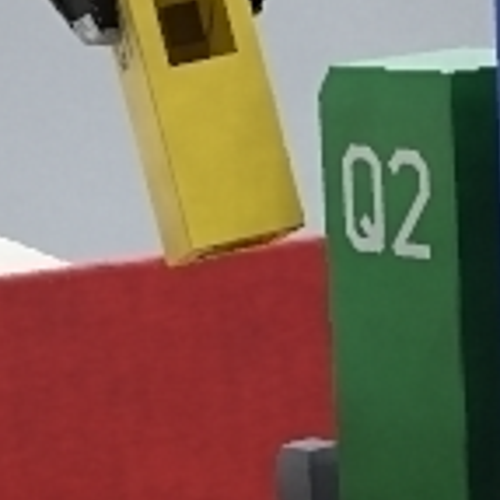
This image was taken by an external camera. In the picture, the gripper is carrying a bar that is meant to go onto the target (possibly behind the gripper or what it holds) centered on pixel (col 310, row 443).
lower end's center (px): (236, 246)
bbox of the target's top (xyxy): [276, 436, 345, 450]
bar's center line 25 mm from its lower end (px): (183, 38)
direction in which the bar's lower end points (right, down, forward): [0.25, 0.97, -0.01]
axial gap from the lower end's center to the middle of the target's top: 23.8 mm
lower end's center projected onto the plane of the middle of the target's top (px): (248, 447)
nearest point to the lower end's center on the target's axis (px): (299, 243)
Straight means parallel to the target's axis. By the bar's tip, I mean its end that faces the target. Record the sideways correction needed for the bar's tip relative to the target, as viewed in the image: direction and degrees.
Left, 11.1°
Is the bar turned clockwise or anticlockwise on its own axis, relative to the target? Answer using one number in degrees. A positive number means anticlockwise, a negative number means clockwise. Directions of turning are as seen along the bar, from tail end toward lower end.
-22.1
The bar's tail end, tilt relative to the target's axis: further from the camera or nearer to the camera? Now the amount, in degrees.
further, 12.8°
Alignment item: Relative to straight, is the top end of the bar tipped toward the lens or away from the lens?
The top end is tipped 12.8° away from the lens.
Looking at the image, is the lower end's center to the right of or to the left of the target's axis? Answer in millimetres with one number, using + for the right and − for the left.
-7.3
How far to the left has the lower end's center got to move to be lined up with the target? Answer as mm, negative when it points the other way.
-7.3
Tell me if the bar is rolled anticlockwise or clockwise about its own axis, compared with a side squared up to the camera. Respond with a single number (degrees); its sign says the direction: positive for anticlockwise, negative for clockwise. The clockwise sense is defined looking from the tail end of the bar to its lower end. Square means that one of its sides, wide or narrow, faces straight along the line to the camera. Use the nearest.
14.0
